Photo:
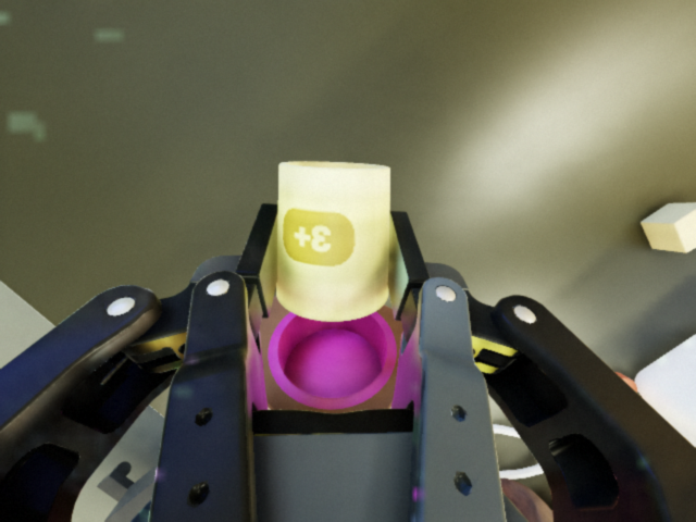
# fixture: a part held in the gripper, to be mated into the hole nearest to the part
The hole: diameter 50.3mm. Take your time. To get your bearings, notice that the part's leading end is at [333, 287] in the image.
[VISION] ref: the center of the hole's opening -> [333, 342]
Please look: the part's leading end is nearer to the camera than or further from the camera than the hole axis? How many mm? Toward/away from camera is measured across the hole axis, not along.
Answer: further, 7.5 mm

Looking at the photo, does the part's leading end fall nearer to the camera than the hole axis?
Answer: no

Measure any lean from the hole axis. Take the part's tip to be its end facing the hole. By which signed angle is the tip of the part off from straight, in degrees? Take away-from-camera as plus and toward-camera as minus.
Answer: -13.0°
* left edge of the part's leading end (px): [277, 287]
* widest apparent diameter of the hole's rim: 110 px
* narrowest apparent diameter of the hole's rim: 94 px
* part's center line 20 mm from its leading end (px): [333, 243]
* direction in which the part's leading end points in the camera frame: [-0.04, 0.92, 0.40]
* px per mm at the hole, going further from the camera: 1.8
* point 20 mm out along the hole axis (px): [333, 313]
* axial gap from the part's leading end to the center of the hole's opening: 27.9 mm
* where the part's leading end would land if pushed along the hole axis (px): [333, 329]
